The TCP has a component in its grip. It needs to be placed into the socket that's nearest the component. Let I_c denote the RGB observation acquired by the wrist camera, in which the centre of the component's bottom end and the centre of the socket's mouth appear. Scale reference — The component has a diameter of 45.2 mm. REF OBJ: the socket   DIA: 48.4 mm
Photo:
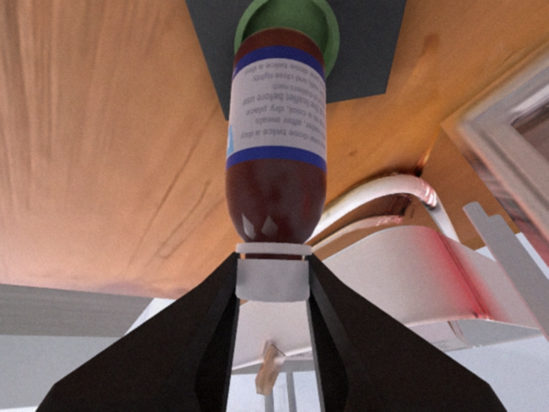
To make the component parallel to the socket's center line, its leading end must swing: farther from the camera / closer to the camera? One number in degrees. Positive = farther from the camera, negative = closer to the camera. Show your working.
If it were straight, the component would be seen about 25° from end-on
It's seen about 48° from end-on
Its tail end leans 48 - 25 = 23° farther from the camera, so its leading end points closer to the camera
=> 23
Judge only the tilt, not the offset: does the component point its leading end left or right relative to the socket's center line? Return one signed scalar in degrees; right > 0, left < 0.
12
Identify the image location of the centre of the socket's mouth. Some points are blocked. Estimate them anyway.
(287, 52)
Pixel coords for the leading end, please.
(279, 62)
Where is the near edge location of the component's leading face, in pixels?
(265, 25)
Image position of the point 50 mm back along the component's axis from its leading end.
(276, 155)
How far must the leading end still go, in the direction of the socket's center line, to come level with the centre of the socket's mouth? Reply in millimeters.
10.5 mm
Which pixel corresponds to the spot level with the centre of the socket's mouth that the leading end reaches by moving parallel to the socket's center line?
(277, 53)
